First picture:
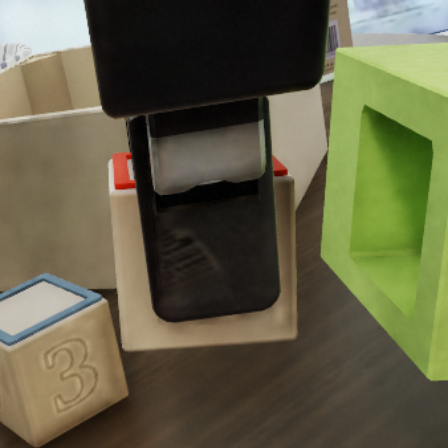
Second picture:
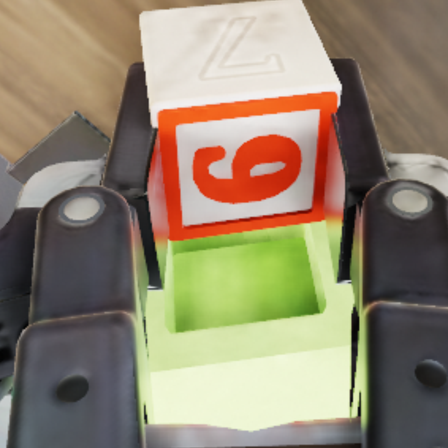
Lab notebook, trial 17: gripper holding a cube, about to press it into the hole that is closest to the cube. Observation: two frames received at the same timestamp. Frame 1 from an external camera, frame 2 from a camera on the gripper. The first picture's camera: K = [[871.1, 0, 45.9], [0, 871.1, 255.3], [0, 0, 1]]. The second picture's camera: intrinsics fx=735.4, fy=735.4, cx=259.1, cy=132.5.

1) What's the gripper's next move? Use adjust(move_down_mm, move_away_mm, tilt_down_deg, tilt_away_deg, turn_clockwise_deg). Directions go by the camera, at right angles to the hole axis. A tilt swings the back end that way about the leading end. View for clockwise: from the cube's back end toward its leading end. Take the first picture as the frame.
adjust(-4.1, -2.6, -2, -5, 4)

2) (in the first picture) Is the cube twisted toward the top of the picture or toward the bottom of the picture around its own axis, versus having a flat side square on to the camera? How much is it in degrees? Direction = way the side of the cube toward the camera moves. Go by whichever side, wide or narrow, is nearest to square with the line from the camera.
Down, 17°

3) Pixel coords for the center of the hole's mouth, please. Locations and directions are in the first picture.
[386, 206]

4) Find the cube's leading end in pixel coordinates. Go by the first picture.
[279, 234]

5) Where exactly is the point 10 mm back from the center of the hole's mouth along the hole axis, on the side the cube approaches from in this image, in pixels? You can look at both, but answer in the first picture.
[330, 209]

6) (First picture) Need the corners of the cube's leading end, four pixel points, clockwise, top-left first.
[262, 139], [295, 170], [298, 342], [266, 285]

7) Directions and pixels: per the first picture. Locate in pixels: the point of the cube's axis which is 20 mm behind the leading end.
[169, 243]

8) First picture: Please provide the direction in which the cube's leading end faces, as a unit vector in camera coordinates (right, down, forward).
[0.99, -0.08, -0.09]

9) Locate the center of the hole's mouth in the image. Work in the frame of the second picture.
[239, 258]

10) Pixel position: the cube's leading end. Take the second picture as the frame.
[235, 178]

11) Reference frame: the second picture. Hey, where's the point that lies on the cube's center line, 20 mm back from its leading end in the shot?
[233, 95]

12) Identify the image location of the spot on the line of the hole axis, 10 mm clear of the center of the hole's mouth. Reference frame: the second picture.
[235, 227]

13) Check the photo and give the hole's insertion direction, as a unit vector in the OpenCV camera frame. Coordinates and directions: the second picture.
[0.06, 0.73, 0.68]

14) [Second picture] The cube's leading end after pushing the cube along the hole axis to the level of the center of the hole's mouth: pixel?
[242, 239]

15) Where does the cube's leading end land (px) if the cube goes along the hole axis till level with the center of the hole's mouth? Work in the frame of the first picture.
[381, 229]
